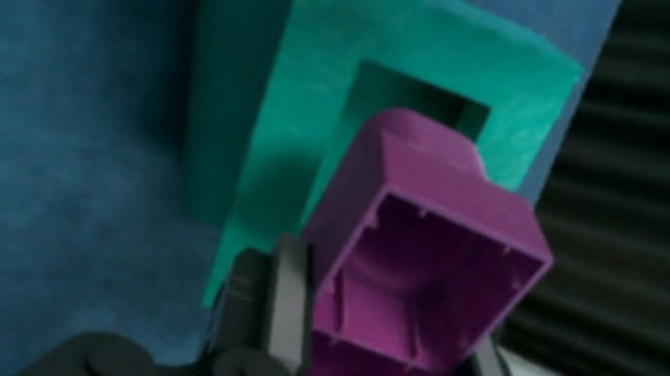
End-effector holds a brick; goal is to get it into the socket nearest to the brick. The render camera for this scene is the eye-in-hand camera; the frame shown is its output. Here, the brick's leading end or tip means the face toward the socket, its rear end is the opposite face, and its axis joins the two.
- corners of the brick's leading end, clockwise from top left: (378, 92), (496, 150), (361, 336), (262, 299)
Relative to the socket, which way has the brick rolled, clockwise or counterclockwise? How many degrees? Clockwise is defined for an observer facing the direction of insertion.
clockwise, 6.4 degrees
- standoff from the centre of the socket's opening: 19.7 mm
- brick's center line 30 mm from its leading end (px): (373, 321)
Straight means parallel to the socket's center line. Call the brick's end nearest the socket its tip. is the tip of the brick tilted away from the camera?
no
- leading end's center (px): (368, 232)
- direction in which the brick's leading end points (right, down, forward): [0.02, -0.63, 0.78]
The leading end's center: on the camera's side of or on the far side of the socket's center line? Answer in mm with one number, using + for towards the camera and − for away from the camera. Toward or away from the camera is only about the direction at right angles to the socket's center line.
+1.9
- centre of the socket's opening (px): (376, 202)
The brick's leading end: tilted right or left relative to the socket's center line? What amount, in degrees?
right, 0.8 degrees
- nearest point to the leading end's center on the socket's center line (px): (380, 238)
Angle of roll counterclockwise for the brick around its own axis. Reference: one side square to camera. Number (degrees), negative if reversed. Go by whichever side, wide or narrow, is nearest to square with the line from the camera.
-31.1
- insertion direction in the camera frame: [0.02, -0.52, 0.85]
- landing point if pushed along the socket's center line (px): (365, 196)
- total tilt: 7.5 degrees
